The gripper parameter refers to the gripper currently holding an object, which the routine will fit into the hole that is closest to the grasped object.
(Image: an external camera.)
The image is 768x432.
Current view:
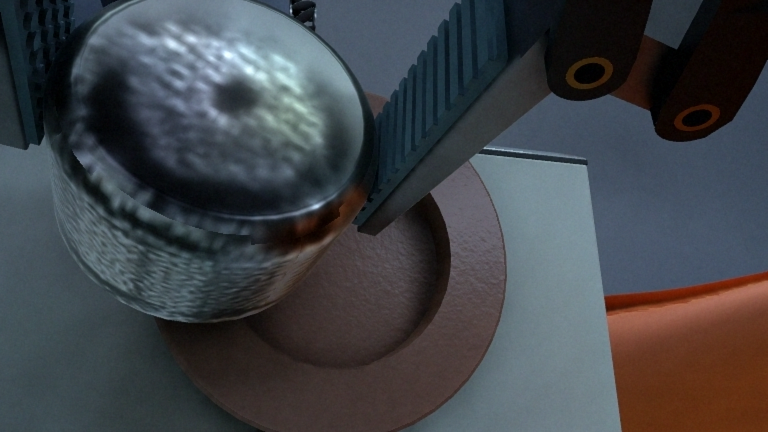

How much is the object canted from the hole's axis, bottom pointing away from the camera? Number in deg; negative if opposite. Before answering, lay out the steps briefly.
Bottom at (204,198)
30 mm back along its center line: (226,128)
If it were straight, that would be at (199,149)
The difference has a component of 30.6 px away from the camera
At about 4.56 px/mm, that's 30.6 / 4.56 = 6.7 mm
Its tail end leans asin(6.7 / 30) = 13° that way, so its bottom points toward the camera
Answer: -13

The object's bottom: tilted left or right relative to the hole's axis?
Left

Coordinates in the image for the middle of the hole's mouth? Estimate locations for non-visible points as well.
(341,247)

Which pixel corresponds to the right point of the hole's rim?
(449,278)

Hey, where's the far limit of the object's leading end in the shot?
(238,105)

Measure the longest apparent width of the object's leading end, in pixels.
275

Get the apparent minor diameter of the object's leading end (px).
226

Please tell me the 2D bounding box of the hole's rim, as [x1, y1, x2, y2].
[219, 140, 450, 368]

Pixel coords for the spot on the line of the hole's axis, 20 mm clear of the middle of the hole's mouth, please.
(357,226)

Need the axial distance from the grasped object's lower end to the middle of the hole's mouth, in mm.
9.0

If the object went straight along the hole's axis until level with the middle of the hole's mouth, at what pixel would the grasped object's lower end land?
(205,209)

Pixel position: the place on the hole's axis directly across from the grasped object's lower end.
(348,238)
